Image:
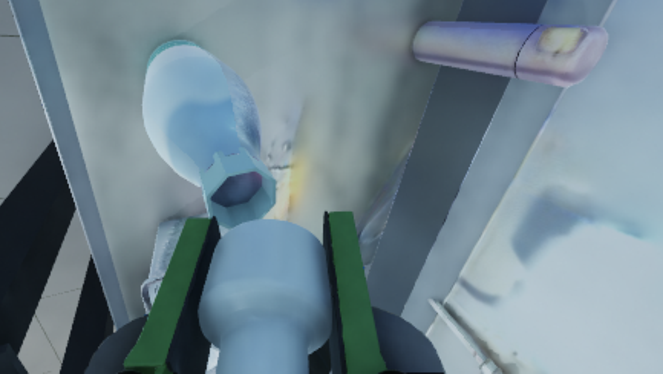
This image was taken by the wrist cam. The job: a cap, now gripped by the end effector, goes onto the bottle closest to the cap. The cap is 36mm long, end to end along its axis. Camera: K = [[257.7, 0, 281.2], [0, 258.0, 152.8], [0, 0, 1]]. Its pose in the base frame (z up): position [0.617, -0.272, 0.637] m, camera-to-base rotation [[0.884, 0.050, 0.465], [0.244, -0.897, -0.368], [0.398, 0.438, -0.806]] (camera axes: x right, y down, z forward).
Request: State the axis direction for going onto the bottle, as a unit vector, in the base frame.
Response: [0.00, 0.00, -1.00]
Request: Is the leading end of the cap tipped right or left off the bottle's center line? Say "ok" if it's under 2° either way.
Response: Right
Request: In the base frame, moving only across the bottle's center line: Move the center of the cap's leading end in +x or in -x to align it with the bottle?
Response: -x
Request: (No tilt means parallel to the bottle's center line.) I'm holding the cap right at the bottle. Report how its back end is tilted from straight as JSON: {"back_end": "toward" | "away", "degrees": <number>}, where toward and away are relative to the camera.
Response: {"back_end": "toward", "degrees": 8}
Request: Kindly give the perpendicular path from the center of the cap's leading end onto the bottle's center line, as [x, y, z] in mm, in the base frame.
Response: [-1.6, 3.2, 0.0]
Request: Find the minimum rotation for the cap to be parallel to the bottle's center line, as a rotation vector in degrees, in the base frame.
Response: [-5, 24, 0]
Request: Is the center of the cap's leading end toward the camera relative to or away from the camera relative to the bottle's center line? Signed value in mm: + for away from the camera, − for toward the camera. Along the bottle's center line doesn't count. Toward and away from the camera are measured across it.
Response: 4
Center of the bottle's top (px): (243, 200)
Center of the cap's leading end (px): (270, 259)
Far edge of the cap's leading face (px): (283, 293)
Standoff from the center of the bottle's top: 27 mm
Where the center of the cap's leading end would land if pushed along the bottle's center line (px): (246, 207)
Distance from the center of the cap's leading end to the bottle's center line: 4 mm
